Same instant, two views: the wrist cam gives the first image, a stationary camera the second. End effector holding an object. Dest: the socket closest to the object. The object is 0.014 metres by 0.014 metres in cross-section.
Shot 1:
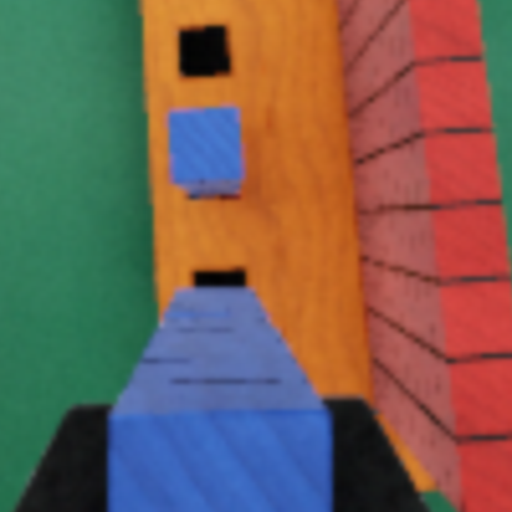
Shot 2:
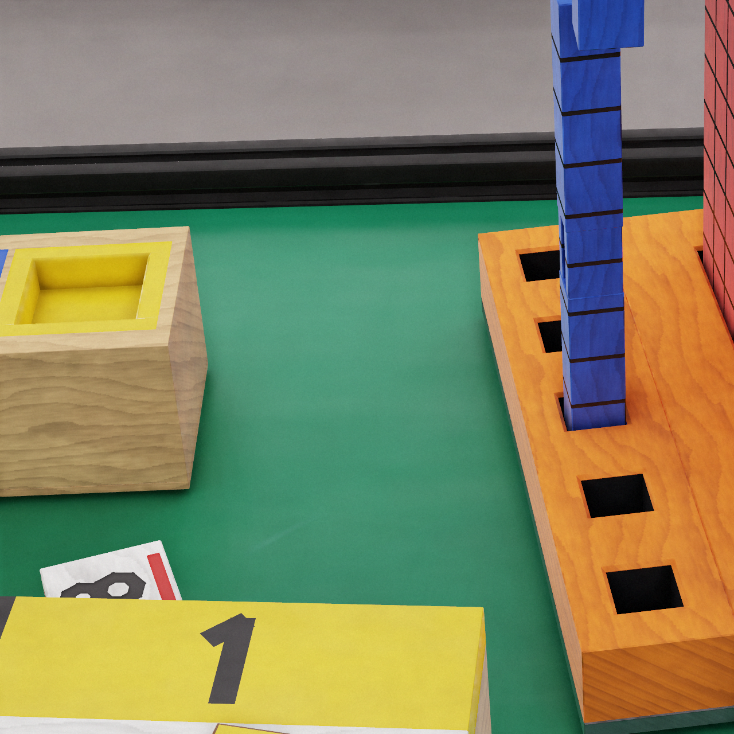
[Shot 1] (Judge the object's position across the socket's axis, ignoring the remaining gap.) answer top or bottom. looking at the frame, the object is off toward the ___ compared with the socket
top

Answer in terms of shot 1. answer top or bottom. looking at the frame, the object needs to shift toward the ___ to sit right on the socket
bottom

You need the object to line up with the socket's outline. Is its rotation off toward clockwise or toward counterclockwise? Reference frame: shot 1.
It's off toward clockwise.

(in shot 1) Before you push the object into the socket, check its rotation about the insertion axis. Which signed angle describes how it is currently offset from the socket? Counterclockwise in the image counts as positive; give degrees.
-4°
